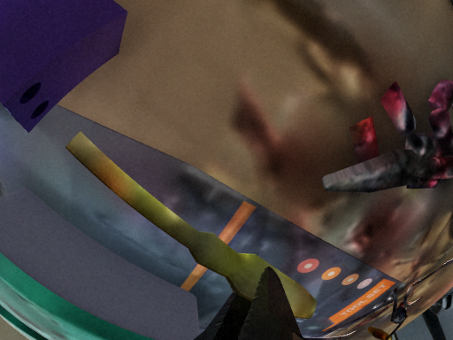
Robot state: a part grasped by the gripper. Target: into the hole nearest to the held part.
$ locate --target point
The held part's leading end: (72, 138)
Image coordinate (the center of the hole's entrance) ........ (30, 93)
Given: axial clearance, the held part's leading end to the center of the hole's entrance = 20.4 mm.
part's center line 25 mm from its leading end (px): (135, 197)
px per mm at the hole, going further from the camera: 1.7
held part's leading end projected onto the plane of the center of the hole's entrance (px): (33, 95)
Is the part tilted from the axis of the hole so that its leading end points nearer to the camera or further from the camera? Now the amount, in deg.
nearer, 1°
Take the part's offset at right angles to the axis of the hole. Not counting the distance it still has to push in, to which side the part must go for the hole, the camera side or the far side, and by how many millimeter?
To the camera side, 2.0 mm.
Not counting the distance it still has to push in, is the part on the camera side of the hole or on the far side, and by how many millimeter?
On the far side, 2.0 mm.
